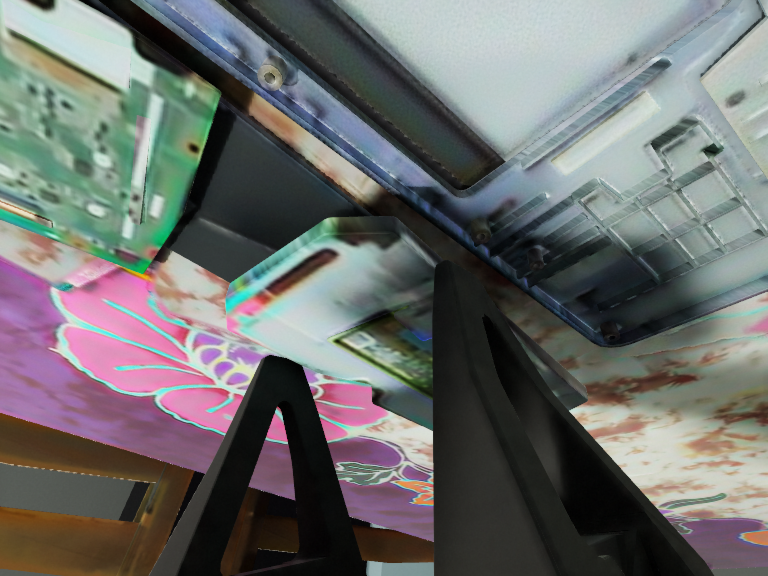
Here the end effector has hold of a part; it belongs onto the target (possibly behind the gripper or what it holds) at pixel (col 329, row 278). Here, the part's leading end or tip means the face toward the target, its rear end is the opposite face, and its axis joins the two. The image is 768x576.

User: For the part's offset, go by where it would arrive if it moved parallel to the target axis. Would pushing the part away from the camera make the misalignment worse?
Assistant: No

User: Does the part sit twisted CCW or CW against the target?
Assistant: It sits twisted 4° CW.

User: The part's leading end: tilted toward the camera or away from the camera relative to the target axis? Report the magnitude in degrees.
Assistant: Toward, 2 degrees

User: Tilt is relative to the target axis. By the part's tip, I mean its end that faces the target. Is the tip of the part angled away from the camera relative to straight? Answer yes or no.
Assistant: no
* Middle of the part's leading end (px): (415, 351)
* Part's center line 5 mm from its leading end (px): (414, 364)
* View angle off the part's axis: 60 degrees
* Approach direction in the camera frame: [0.08, -0.75, 0.66]
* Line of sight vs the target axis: 49 degrees
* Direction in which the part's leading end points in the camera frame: [0.09, -0.78, 0.62]
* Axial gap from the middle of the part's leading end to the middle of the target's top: 31.7 mm
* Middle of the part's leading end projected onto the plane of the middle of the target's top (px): (418, 279)
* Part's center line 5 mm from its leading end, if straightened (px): (414, 364)
